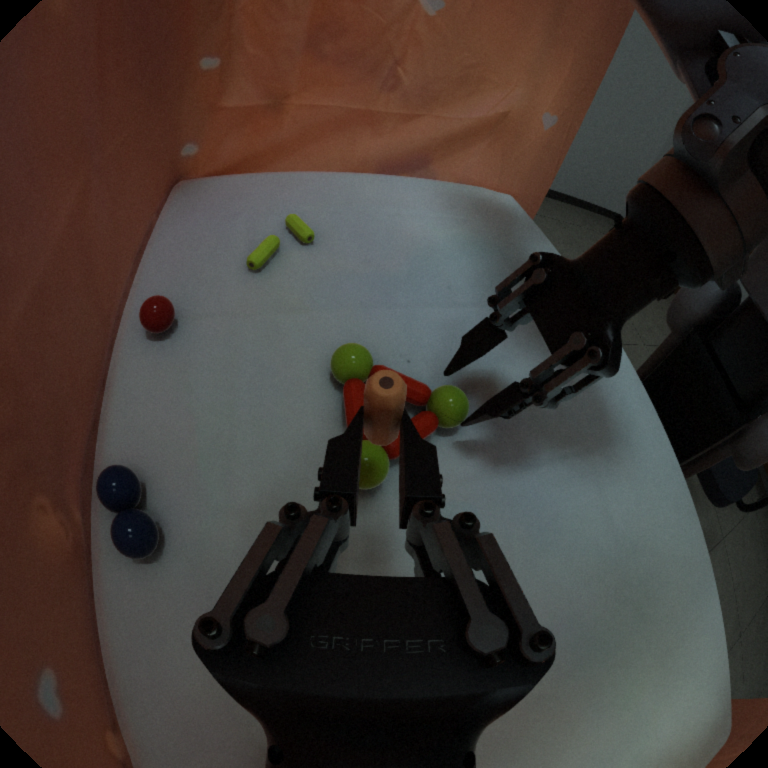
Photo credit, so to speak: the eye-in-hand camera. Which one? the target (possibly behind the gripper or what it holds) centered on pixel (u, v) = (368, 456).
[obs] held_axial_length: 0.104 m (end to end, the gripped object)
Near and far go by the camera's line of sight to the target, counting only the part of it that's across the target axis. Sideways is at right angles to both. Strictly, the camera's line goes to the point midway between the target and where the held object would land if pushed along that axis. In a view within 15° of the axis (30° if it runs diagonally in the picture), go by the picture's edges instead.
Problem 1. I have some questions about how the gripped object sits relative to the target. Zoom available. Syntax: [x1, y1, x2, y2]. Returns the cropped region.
[330, 390, 430, 490]
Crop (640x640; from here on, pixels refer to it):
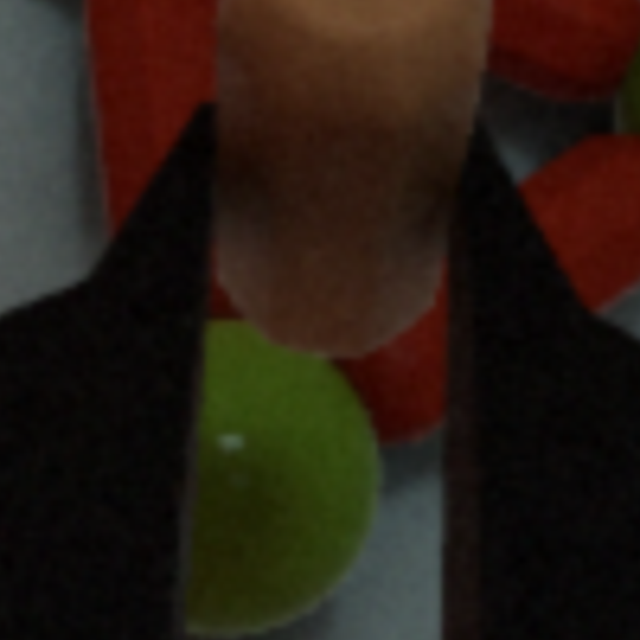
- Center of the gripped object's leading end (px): [314, 399]
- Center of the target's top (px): [244, 423]
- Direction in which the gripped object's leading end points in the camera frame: [-0.05, 0.53, 0.84]
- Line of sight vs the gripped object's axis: 21 deg
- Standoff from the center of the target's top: 20 mm
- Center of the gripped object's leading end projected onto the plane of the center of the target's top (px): [278, 469]
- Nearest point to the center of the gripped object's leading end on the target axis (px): [277, 349]

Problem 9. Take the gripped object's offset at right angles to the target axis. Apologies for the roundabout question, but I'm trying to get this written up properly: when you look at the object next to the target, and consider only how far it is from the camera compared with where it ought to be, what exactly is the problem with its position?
It's too close to the camera

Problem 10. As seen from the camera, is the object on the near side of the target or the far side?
near

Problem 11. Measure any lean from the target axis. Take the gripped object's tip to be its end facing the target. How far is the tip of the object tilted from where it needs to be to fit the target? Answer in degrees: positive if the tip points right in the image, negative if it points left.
+8°

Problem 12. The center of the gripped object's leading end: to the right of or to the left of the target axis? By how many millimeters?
5 mm right

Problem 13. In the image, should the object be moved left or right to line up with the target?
Left
